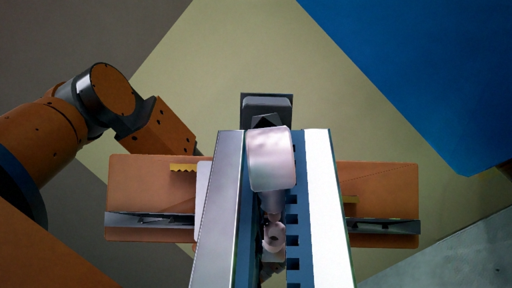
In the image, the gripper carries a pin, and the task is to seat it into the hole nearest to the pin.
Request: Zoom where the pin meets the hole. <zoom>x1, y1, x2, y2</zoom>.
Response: <zoom>230, 150, 330, 250</zoom>
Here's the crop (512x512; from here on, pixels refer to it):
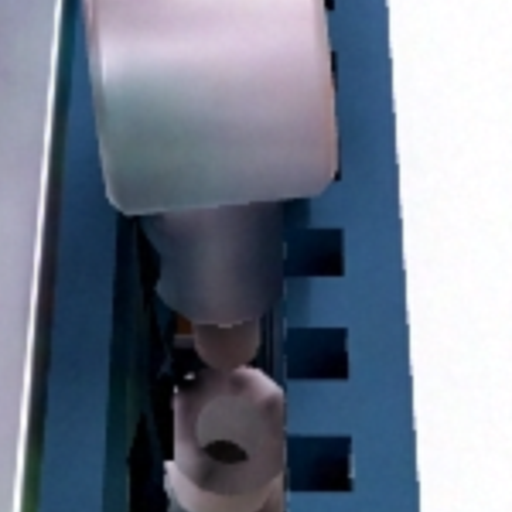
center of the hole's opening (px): (229, 429)
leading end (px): (227, 339)
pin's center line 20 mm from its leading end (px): (217, 213)
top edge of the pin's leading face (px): (226, 307)
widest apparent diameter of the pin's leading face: 67 px
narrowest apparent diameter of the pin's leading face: 64 px
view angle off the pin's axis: 14.4 deg
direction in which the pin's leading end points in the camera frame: [0.06, 0.41, 0.91]
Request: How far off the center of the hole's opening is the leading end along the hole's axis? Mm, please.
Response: Can't tell exactly when looking along the axis: probably 0 to 8 mm. A look from the side would settle it.
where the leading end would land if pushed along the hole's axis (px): (222, 348)
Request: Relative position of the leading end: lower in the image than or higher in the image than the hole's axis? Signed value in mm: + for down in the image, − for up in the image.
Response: -4.0
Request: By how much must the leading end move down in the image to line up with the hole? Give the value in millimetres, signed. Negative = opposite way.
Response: 4.0
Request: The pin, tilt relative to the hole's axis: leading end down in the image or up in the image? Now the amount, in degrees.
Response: down, 6.5 deg
